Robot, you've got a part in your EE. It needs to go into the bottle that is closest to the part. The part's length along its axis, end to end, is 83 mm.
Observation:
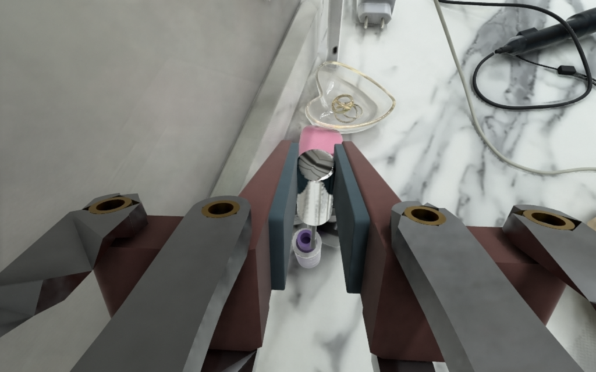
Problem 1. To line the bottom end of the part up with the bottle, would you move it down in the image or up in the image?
up
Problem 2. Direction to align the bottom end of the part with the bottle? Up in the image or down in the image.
up
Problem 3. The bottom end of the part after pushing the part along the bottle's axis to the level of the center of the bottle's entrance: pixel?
(313, 246)
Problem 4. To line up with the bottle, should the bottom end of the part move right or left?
left
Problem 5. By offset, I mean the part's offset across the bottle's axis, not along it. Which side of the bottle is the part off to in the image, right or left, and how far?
Right, 4.5 mm
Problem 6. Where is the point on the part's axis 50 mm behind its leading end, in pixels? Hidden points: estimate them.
(314, 207)
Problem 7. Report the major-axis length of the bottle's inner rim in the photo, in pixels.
11 px
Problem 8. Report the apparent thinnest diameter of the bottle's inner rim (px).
11 px
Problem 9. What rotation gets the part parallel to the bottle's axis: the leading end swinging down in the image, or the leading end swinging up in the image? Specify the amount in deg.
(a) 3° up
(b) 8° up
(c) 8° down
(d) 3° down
b
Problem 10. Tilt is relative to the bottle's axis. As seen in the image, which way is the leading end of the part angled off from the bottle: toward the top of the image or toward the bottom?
bottom
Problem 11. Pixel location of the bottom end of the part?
(313, 245)
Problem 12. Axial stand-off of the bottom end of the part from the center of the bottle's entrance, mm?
Hard to tell from nearly end-on: roughly 0 to 9 mm. A look from the side would help.
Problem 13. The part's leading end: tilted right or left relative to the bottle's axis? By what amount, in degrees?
left, 2°
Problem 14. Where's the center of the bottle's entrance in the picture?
(305, 238)
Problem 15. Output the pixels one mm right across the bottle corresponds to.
1.6
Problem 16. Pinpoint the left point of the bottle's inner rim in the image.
(300, 238)
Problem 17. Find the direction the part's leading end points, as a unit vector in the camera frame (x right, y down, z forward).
[0.04, 0.54, 0.84]
